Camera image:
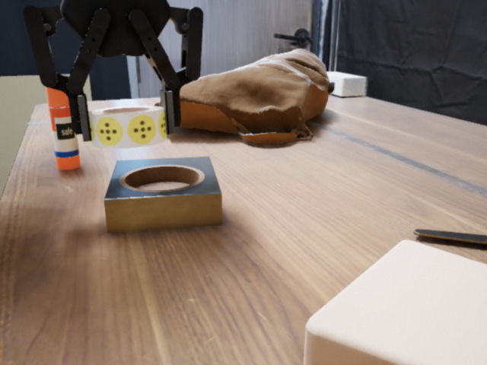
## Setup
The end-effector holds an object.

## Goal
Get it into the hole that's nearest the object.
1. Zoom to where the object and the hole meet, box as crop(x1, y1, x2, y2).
crop(40, 70, 260, 290)
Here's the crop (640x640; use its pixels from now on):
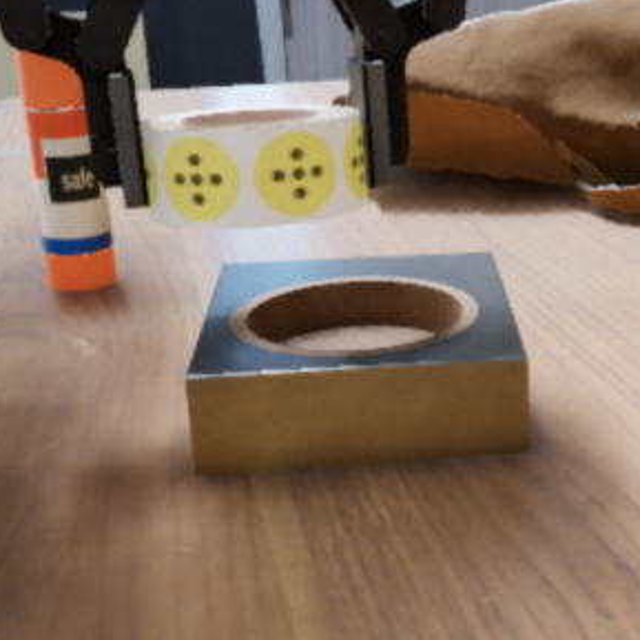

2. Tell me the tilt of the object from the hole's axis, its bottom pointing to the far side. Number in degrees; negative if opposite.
-5

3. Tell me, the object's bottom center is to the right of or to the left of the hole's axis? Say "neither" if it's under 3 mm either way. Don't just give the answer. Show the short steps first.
Bottom at (260, 208), hole at (355, 313)
Gap along the axis ≈ 37.4 mm
Pushed straight in, it lands at (270, 327)
Its miss has a component of 85.8 px left
Scale that way ≈ 3.27 px/mm
Offset = 85.8 / 3.27 = 26.2 mm
So: left

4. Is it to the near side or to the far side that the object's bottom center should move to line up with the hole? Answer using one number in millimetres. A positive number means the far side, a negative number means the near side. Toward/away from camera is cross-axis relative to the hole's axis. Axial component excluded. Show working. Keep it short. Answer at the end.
Bottom at (260, 208), hole at (355, 313)
Gap along the axis ≈ 37.4 mm
Pushed straight in, it lands at (270, 327)
Its miss has a component of 8.3 px to the near side
Scale that way ≈ 1.03 px/mm
Offset = 8.3 / 1.03 = 8.1 mm
So: 8.1
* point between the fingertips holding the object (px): (258, 188)
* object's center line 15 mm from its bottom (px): (255, 158)
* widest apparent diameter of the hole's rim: 217 px
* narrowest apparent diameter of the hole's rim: 69 px
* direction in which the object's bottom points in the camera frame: [0.04, 0.96, 0.26]
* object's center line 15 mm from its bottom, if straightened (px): (256, 159)
